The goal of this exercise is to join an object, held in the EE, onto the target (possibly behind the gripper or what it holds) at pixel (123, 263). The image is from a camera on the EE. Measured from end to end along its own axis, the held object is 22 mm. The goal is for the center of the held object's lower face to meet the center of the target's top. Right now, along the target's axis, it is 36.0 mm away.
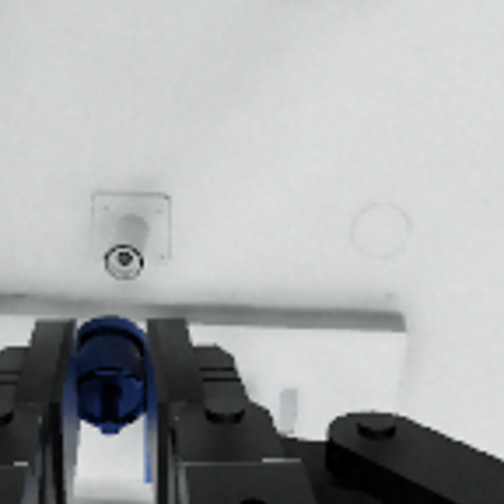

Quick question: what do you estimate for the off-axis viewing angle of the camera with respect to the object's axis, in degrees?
36°
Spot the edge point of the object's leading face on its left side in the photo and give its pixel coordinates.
x=69, y=341
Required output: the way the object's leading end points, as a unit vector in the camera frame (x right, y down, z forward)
[-0.03, -0.47, 0.88]
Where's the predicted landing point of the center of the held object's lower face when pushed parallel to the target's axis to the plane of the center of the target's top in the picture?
x=130, y=252
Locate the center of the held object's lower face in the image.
x=109, y=347
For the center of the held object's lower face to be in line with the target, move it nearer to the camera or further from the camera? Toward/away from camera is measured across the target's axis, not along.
Further
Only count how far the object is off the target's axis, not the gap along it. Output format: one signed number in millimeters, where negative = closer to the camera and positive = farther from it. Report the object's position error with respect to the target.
-3.1
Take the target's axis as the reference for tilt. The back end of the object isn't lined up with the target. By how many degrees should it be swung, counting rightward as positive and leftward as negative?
-7°
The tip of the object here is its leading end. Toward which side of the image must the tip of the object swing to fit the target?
Right
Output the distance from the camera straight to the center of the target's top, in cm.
19.8 cm
